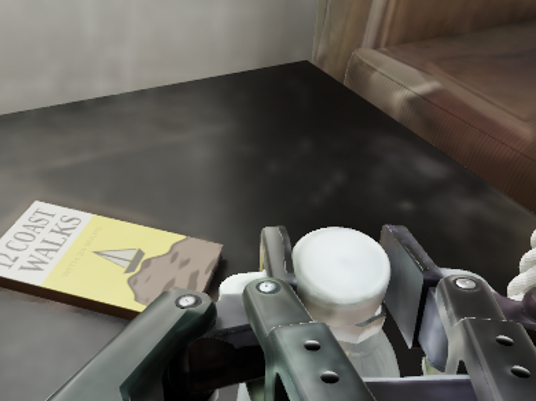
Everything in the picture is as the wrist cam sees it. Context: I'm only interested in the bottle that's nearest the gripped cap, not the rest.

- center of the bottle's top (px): (349, 296)
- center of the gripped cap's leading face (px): (335, 286)
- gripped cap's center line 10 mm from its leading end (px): (339, 266)
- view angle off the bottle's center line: 45°
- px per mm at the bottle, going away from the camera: 2.2
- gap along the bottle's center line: 4.6 mm
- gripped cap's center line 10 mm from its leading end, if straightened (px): (341, 262)
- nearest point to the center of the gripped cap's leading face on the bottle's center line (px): (353, 286)
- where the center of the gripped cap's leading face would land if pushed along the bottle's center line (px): (332, 296)
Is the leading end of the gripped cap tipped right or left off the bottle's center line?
right
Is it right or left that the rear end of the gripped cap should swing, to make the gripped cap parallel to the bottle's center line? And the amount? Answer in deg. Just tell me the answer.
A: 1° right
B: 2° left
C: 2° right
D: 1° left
C
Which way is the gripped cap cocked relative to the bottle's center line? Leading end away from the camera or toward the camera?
away
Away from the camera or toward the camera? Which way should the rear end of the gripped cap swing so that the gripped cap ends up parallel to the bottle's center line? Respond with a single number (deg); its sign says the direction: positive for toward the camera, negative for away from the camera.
-9
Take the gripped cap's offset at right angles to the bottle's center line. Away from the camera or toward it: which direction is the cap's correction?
Away from the camera.
